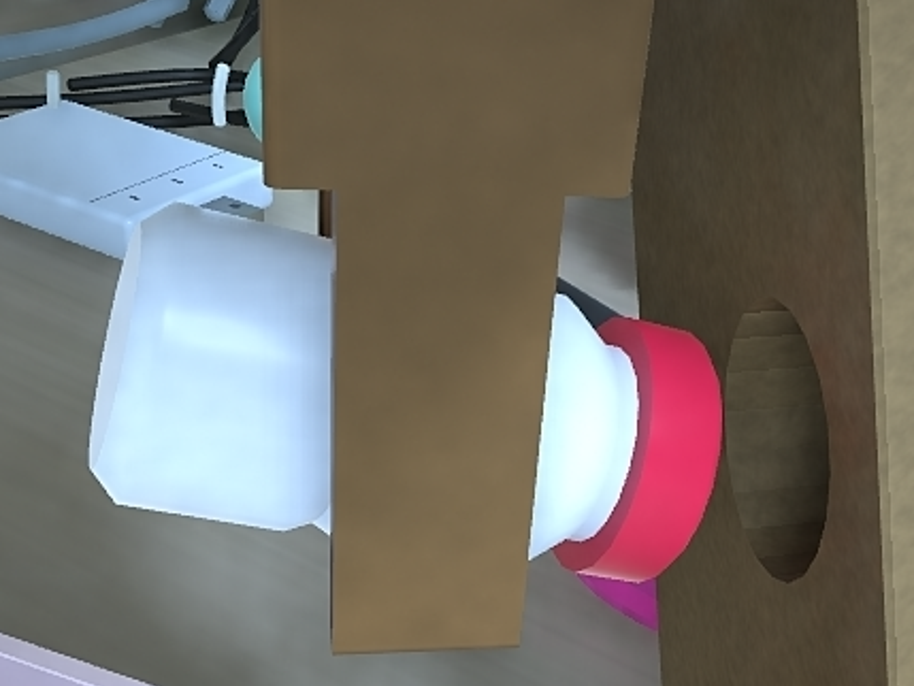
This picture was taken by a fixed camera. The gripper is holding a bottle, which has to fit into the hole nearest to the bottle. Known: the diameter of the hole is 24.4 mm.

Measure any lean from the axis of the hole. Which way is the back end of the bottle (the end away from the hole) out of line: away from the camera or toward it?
Toward it

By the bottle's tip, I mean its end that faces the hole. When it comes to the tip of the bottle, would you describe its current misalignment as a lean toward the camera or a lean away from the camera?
Away

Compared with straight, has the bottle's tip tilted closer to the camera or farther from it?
Farther from the camera.

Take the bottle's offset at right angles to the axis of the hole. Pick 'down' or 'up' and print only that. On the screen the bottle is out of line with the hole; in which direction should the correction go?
up

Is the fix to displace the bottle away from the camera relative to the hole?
Yes

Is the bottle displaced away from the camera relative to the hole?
No

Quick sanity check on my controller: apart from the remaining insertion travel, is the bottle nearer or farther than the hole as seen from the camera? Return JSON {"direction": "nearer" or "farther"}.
{"direction": "nearer"}

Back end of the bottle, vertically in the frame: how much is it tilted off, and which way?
15°, up
